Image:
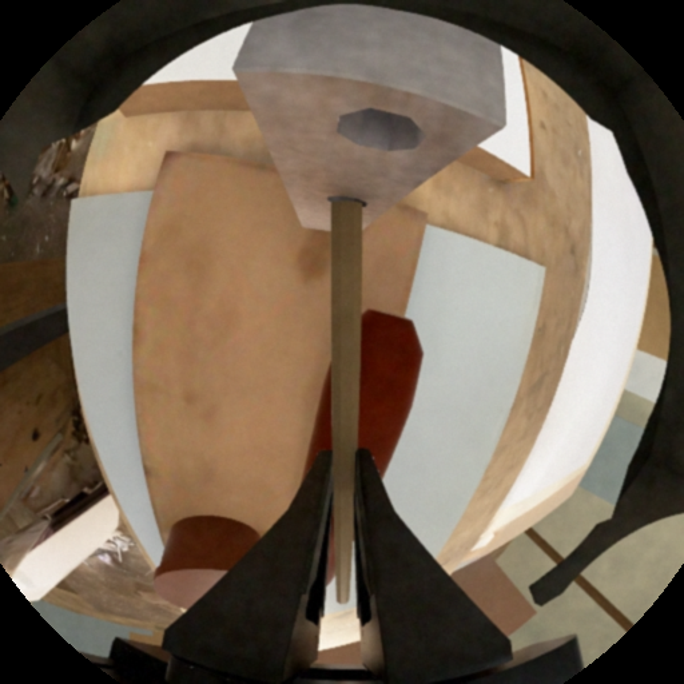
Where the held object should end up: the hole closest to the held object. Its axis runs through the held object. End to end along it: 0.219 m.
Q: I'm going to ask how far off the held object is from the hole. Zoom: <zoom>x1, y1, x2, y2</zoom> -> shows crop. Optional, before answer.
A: <zoom>280, 160, 420, 300</zoom>
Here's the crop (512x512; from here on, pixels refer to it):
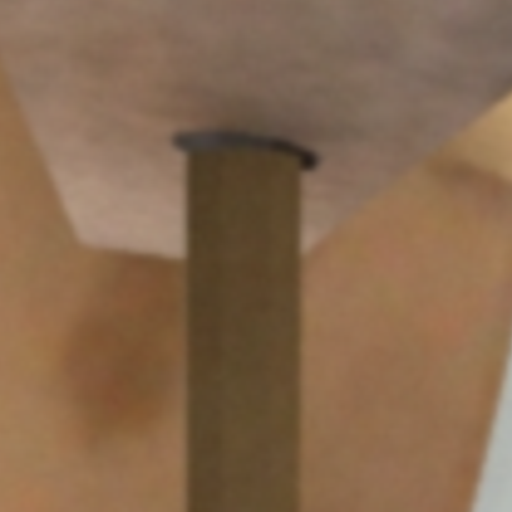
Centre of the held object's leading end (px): [242, 160]
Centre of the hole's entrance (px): [246, 151]
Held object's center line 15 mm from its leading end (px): [241, 350]
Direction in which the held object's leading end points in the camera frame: [0.00, -0.96, -0.28]
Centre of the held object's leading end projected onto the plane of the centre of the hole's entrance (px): [247, 130]

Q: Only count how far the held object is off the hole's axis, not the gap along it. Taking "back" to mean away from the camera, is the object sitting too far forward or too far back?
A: too far forward

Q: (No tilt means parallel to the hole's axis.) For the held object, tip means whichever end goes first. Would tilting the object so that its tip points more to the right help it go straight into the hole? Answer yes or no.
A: yes

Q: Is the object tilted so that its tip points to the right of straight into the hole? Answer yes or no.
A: no
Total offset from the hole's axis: 7.2 mm
